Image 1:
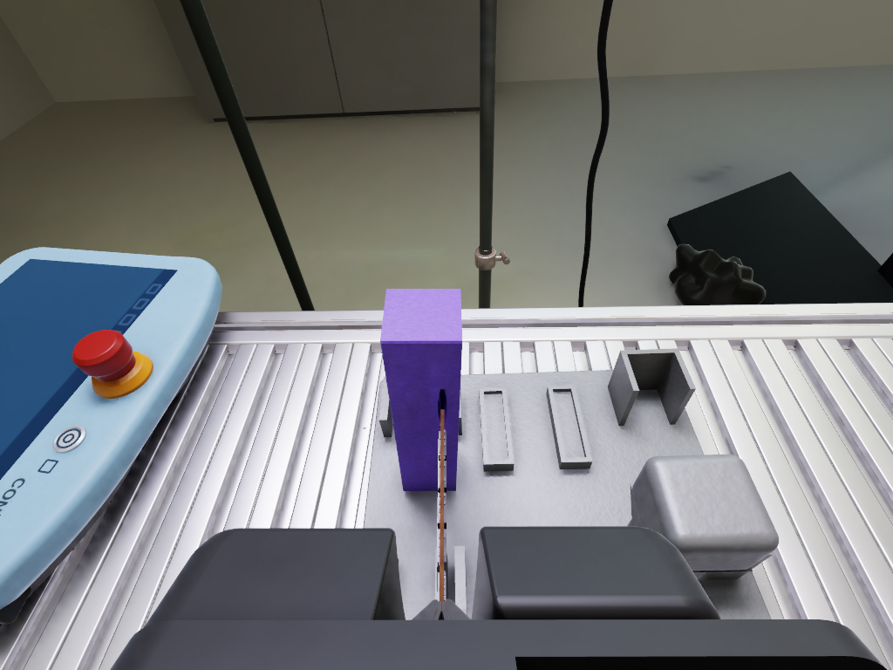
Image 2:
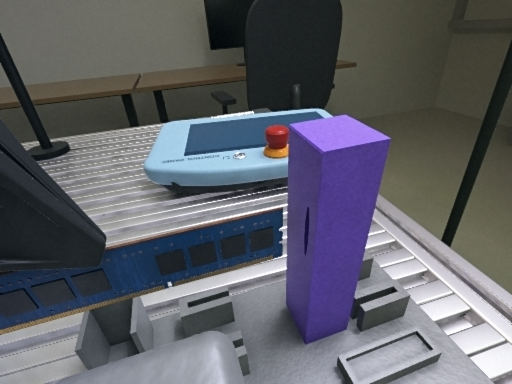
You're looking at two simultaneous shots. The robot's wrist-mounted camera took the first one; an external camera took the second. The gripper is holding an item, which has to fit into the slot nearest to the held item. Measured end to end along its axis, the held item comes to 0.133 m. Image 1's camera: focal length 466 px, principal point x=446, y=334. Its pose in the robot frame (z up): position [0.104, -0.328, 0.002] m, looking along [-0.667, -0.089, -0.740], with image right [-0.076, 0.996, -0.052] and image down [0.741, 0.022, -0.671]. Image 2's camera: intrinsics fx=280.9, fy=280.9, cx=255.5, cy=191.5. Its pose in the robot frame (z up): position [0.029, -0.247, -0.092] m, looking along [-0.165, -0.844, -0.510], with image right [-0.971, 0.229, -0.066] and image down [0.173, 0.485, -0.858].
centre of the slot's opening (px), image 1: x=442, y=408
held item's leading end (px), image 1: x=442, y=428
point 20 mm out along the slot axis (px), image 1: x=442, y=447
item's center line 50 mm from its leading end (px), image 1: x=442, y=548
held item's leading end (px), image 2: x=282, y=232
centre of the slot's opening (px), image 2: x=306, y=232
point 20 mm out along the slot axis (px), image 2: x=268, y=242
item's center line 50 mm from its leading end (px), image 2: x=174, y=260
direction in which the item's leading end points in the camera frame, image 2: [0.95, -0.20, 0.23]
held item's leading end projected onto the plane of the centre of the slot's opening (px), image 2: x=307, y=226
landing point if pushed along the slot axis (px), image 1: x=442, y=404
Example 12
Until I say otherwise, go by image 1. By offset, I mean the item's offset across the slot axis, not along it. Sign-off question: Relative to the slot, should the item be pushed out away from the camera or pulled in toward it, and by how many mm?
Out away from the camera, 4 mm
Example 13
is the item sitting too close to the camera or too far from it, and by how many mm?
too close to the camera, 4 mm
